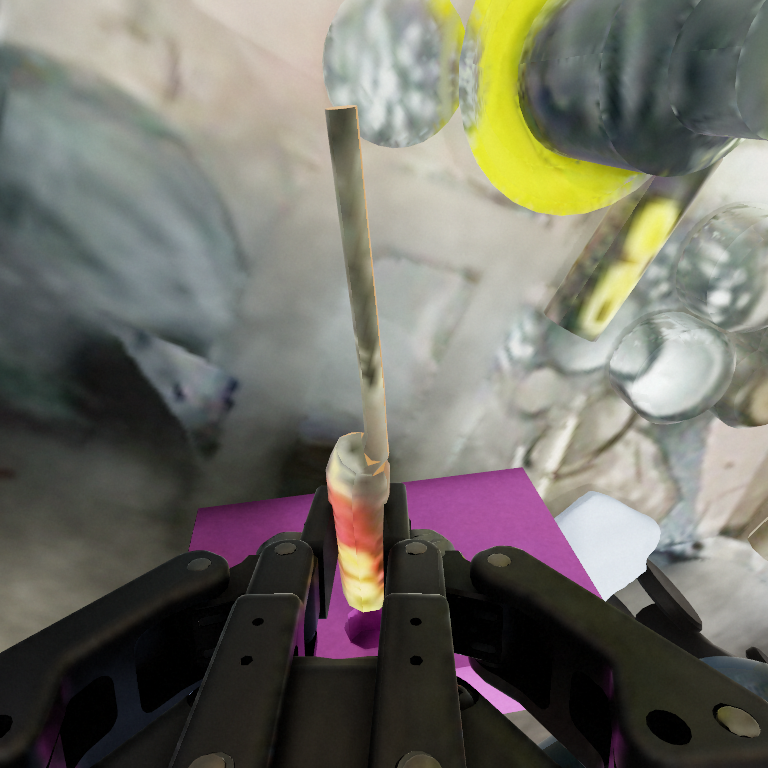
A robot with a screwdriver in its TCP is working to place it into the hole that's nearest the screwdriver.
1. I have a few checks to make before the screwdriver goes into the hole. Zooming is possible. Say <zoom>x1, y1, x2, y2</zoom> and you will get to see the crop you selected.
<zoom>220, 400, 550, 730</zoom>
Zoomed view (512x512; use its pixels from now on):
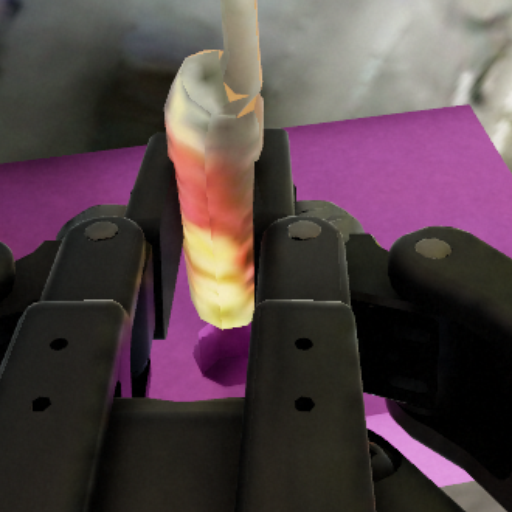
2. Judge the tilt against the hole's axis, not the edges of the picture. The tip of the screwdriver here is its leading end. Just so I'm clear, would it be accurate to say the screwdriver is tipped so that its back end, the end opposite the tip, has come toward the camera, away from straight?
Yes
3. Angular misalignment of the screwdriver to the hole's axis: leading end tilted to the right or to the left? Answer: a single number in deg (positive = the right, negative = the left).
1
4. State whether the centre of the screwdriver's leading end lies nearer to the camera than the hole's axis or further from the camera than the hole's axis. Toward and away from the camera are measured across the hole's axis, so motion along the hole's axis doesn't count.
Nearer
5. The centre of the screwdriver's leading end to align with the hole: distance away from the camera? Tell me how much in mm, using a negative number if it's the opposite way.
2.1
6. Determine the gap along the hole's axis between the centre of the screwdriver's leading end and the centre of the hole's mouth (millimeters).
23.8 mm
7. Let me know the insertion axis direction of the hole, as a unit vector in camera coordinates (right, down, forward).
[0.03, 0.87, 0.50]
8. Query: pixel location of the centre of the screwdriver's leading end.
(229, 292)
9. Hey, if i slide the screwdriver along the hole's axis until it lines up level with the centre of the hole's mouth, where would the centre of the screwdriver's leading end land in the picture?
(234, 356)
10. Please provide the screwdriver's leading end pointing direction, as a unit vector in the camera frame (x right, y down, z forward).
[0.04, 0.78, 0.62]
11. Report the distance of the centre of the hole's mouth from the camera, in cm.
21.9 cm
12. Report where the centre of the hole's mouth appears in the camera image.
(232, 348)
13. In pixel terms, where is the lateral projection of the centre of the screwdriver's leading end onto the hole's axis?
(227, 285)
